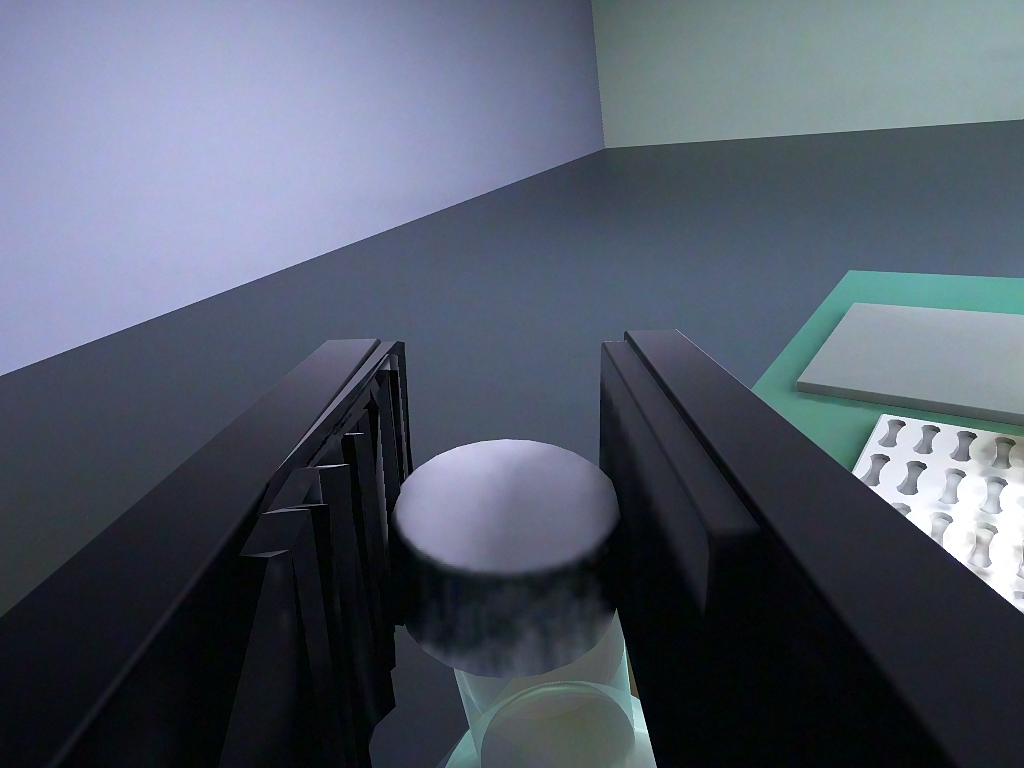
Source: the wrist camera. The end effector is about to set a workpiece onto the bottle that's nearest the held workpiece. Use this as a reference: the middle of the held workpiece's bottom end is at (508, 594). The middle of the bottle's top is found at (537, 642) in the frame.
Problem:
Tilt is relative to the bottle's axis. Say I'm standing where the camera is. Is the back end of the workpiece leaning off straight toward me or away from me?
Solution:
Toward
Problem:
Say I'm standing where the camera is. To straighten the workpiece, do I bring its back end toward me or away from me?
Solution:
Away
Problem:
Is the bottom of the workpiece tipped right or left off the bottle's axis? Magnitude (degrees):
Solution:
8° left
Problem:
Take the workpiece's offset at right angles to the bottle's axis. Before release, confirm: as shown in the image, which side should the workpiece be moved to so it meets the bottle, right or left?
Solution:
Right
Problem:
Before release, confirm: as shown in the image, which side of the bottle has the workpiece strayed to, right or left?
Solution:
Left
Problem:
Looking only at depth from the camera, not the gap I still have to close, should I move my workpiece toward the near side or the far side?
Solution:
Toward the far side.
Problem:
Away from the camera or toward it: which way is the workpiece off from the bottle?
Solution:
toward
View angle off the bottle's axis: 43°
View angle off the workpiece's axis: 46°
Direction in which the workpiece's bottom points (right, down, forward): [0.01, 0.90, 0.44]
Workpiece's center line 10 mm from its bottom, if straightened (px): (494, 525)
